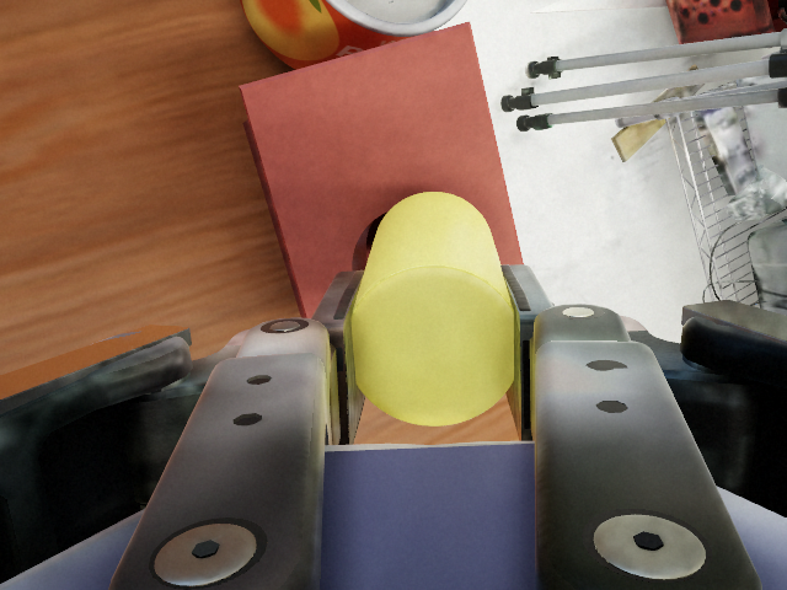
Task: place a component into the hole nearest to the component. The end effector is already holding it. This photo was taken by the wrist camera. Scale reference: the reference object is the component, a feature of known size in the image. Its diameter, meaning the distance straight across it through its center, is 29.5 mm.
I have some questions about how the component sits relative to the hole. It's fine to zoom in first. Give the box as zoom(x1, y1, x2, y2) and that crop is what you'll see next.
zoom(260, 80, 570, 390)
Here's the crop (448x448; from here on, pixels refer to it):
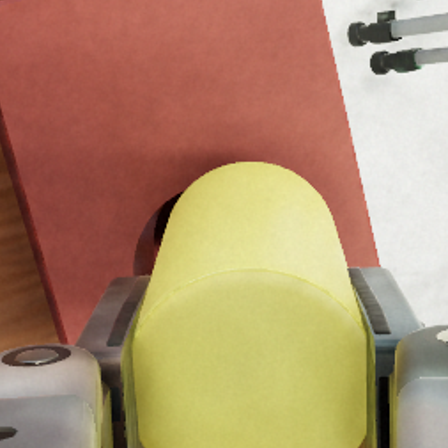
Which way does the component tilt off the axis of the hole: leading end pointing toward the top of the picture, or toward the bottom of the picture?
Up
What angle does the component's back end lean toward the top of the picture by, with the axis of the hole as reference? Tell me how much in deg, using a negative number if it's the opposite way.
-8
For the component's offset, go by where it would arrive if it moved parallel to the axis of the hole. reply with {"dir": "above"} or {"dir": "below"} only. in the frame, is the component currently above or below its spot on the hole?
{"dir": "above"}
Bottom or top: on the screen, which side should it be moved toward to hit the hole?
bottom
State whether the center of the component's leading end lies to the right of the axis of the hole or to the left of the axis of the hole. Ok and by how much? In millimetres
5.3 mm right
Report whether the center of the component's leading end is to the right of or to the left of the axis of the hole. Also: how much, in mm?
5.3 mm right
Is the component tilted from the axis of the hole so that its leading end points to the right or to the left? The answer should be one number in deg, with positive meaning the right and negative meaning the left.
0
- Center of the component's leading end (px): [250, 246]
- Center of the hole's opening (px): [220, 271]
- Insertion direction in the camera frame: [0.06, -0.21, 0.98]
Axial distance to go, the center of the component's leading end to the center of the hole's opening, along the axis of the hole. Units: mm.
Unclear when looking along the axis: probably 0 to 8 mm. A look from the side would settle it.
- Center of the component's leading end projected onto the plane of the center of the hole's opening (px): [250, 243]
